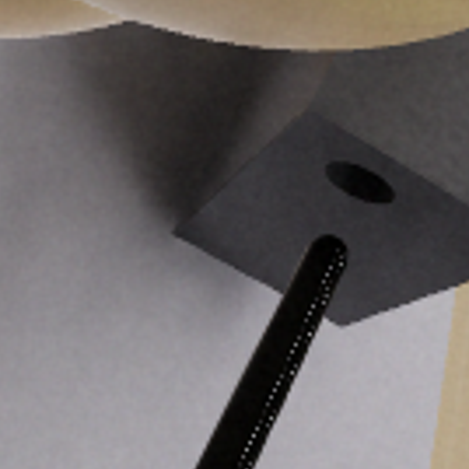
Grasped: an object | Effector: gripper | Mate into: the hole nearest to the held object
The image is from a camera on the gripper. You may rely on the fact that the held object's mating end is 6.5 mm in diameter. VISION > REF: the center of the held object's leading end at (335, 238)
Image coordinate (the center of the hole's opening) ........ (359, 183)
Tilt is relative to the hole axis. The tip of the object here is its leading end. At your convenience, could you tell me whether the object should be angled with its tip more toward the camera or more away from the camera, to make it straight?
Toward
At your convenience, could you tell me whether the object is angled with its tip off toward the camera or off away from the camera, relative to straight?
Away
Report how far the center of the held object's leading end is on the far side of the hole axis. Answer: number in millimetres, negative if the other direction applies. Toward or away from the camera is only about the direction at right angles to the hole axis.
6
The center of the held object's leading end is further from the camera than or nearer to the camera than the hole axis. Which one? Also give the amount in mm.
further, 6 mm
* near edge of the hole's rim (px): (366, 168)
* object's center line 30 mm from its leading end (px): (240, 436)
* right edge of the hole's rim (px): (394, 199)
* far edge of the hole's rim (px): (353, 196)
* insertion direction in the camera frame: [0.43, -0.89, 0.15]
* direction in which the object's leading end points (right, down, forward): [0.43, -0.86, 0.27]
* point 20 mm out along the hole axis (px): (297, 319)
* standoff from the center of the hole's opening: 6 mm
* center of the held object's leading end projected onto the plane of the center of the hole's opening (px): (352, 201)
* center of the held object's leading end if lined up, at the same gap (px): (341, 222)
